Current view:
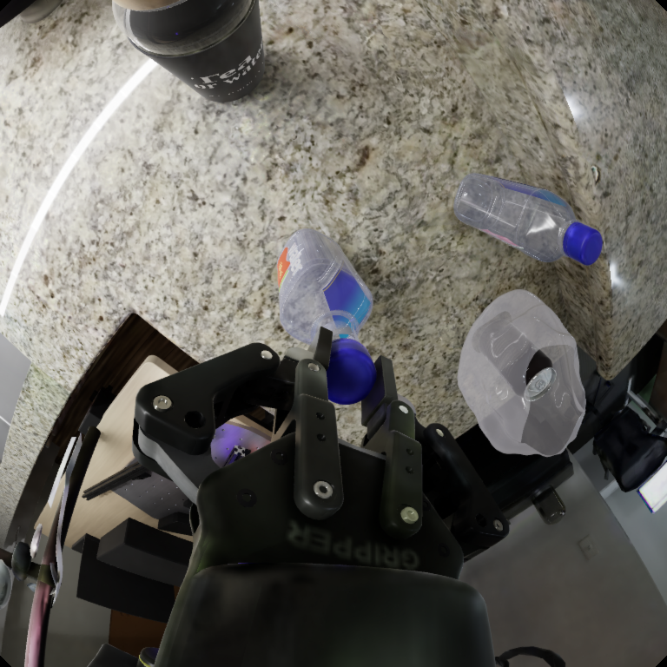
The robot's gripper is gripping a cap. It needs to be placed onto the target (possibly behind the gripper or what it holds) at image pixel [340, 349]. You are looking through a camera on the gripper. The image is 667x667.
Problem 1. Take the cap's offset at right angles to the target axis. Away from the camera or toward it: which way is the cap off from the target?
toward
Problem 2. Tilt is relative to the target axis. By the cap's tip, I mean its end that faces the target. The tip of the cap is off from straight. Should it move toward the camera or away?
toward
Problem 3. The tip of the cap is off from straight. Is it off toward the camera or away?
away
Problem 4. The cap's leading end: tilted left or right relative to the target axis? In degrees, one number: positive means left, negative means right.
-1.1
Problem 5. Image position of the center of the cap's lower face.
[343, 364]
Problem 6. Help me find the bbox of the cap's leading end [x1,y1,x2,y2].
[315, 337, 371, 390]
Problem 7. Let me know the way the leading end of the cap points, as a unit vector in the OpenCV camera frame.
[-0.06, -0.24, 0.97]
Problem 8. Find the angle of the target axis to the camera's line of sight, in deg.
36.4°
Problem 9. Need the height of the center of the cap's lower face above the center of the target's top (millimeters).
19.9 mm
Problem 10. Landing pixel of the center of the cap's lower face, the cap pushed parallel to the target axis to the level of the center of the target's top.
[337, 344]
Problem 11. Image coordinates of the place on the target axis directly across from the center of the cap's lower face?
[347, 369]
